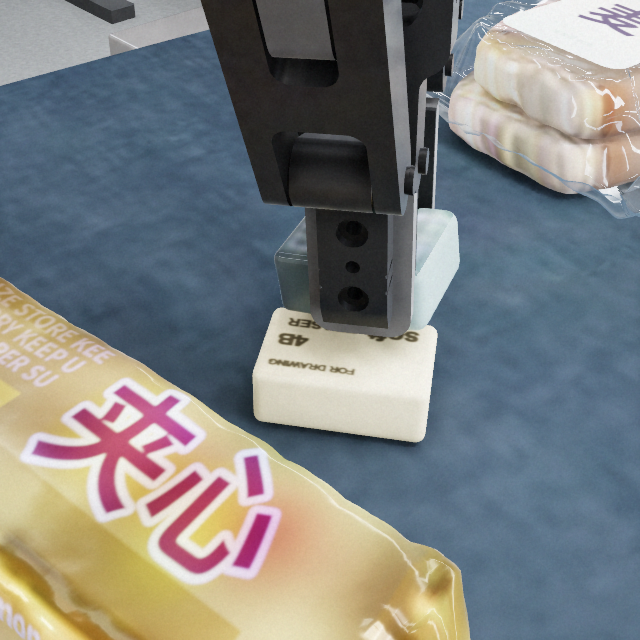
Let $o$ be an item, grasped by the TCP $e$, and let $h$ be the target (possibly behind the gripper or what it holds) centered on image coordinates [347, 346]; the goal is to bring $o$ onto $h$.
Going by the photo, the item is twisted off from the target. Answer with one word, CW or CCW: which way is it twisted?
CW
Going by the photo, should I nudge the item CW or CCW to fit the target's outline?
Nudge it 14° CCW.
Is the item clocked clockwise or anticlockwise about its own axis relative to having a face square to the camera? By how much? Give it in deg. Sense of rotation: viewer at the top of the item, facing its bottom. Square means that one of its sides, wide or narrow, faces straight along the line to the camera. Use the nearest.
26 degrees clockwise
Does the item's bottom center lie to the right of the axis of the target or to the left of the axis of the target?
right
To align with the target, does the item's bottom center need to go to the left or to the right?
left
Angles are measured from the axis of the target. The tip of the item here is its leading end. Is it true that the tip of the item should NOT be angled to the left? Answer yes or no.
no
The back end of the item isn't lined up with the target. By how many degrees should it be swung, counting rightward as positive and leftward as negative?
+9°
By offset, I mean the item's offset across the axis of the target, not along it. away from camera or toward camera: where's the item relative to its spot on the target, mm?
away from camera, 14 mm
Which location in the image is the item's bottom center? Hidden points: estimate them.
(371, 290)
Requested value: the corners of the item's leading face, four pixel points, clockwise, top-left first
(327, 250), (461, 268), (423, 336), (281, 313)
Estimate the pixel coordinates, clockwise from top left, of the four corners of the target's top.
(275, 303), (437, 323), (428, 395), (251, 371)
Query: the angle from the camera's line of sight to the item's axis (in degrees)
55
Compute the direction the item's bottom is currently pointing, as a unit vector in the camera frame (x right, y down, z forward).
[0.13, 0.79, 0.60]
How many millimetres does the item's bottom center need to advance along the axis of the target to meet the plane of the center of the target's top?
6 mm
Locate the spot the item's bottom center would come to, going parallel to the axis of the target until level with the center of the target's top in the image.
(370, 310)
